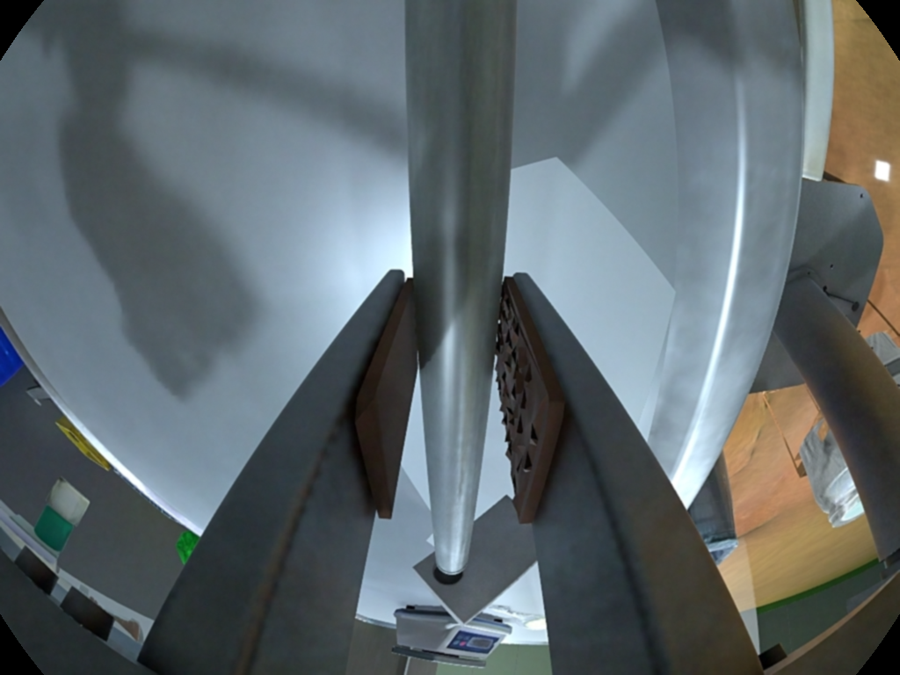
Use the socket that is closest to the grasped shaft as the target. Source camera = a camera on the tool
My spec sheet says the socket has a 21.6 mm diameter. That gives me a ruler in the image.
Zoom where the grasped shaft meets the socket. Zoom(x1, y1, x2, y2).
zoom(370, 510, 480, 620)
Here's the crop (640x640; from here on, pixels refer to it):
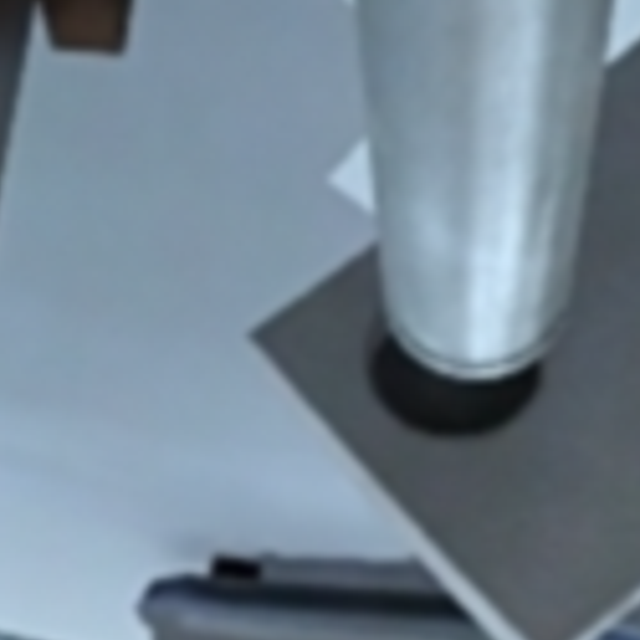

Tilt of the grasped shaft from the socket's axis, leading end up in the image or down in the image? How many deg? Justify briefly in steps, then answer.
Leading end at [476, 296]
50 mm back along its center line: [479, 133]
If it were straight, that would be at [481, 147]
The difference has a component of 13.8 px up in the image
At about 10.52 px/mm, that's 13.8 / 10.52 = 1.3 mm
Its rear end leans asin(1.3 / 50) = 1° that way, so its leading end points down in the image
So: Down, 1°

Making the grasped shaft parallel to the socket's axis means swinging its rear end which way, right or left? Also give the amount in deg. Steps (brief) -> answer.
Leading end at [476, 296]
50 mm back along its center line: [479, 133]
If it were straight, that would be at [481, 147]
The difference has a component of 2.1 px left
At about 11.74 px/mm, that's 2.1 / 11.74 = 0.2 mm
Its rear end leans asin(0.2 / 50) = 0° that way
So: 0°

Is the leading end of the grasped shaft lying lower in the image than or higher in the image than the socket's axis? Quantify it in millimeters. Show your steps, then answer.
Leading end at [476, 296], socket at [454, 354]
Gap along the axis ≈ 34.5 mm
Pushed straight in, it lands at [473, 369]
Its miss has a component of 14.5 px down in the image
Scale that way ≈ 7.61 px/mm
Offset = 14.5 / 7.61 = 1.9 mm
So: Lower, 1.9 mm

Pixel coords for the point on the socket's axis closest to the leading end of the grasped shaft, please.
[454, 280]

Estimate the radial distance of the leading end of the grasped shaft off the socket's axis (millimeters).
3.0 mm
